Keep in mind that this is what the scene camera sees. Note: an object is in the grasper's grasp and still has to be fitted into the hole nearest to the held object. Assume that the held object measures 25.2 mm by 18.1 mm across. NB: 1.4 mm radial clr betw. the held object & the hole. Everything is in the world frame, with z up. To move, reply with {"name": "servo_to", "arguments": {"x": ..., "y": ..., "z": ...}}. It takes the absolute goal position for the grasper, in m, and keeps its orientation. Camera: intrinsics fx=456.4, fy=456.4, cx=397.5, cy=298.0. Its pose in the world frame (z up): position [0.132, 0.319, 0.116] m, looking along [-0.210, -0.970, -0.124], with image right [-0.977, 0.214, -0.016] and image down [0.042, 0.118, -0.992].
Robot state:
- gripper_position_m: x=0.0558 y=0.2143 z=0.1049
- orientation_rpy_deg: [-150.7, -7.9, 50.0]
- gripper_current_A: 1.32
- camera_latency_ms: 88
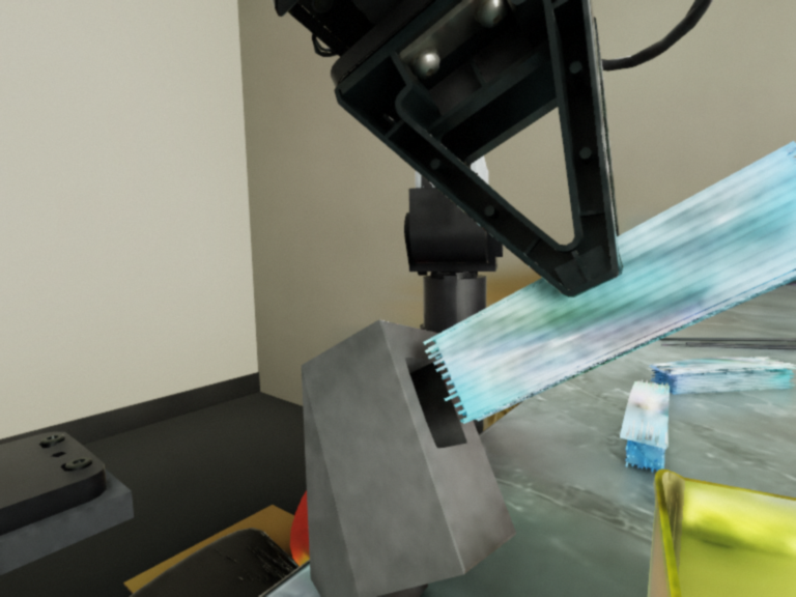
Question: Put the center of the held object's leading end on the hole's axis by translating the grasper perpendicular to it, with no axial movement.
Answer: {"name": "servo_to", "arguments": {"x": 0.0540, "y": 0.2146, "z": 0.1022}}
